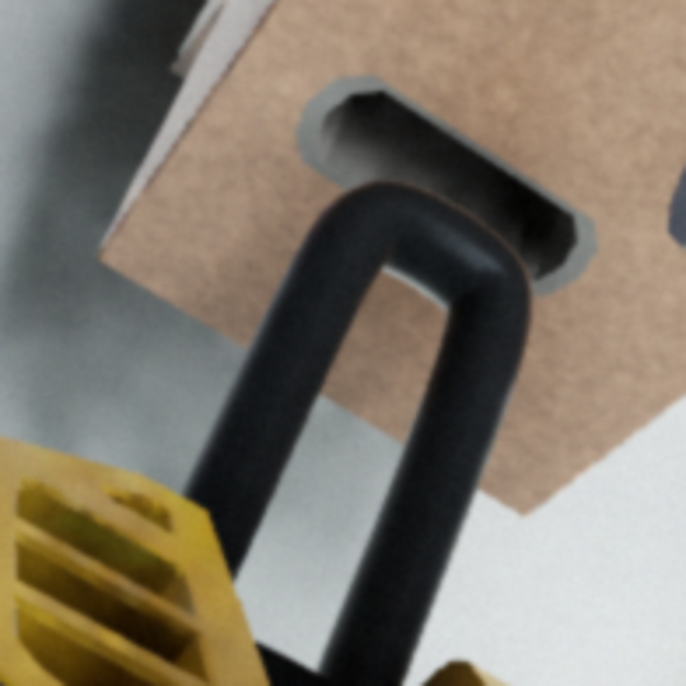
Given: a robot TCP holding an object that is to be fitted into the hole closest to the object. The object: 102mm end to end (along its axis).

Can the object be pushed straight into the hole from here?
No. Swing the object's tail end 13° toward the viewer, pivoting on its leading end. Shift the object 0.8 mm to the left and 1.8 mm away from the viewer. Then guide it straight in.

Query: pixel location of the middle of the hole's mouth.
(446, 191)

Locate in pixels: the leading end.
(448, 213)

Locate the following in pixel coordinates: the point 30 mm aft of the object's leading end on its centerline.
(309, 544)

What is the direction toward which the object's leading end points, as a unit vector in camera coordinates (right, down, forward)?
[0.36, -0.88, 0.32]

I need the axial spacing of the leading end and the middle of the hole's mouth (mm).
3.8 mm
